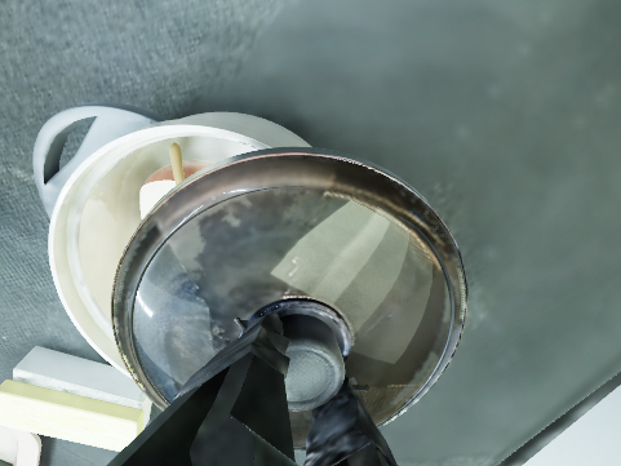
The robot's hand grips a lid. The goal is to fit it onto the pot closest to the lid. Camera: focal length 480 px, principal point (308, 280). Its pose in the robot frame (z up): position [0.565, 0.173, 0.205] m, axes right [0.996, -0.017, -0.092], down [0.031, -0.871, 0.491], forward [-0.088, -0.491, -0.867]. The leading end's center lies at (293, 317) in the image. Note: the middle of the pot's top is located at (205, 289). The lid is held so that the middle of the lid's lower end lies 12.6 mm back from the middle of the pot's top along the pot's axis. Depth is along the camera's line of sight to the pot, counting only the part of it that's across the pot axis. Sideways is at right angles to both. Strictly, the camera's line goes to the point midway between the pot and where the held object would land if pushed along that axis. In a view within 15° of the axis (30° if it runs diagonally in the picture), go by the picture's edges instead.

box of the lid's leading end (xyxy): [116, 146, 461, 438]
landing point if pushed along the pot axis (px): (297, 297)
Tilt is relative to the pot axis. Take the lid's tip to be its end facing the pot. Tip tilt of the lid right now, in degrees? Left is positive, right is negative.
+9.5°
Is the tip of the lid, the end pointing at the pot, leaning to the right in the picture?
No
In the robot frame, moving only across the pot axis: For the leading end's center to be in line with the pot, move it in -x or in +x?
-x
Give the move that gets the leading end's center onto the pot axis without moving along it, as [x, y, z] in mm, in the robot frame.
[-33.7, 2.2, 0.0]
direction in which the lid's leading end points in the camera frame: [-0.09, -0.49, 0.87]
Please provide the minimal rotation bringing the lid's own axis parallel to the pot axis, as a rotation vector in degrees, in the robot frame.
[0, -10, 0]
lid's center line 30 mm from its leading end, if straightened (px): (281, 376)
